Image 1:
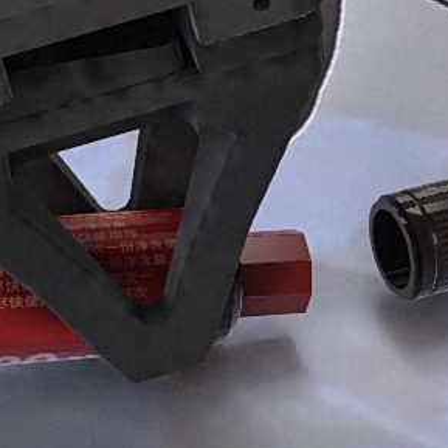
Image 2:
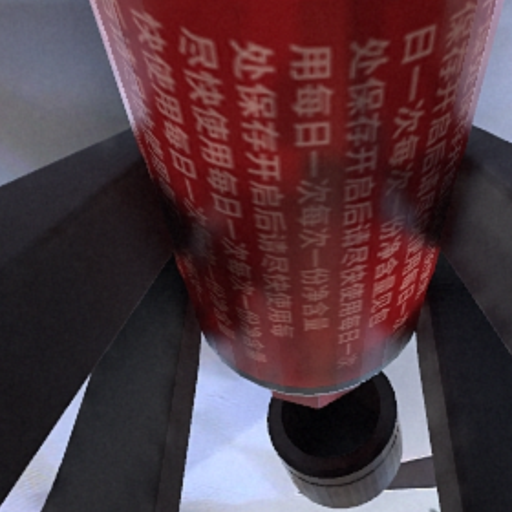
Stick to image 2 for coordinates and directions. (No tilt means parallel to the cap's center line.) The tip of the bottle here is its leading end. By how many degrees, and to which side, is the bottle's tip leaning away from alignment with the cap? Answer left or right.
7 degrees, left

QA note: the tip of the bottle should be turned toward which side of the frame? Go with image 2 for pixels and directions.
Right

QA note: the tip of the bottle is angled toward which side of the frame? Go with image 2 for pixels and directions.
Left

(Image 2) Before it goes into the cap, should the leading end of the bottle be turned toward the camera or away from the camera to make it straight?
toward

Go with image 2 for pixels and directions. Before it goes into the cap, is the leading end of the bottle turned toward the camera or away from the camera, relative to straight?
away
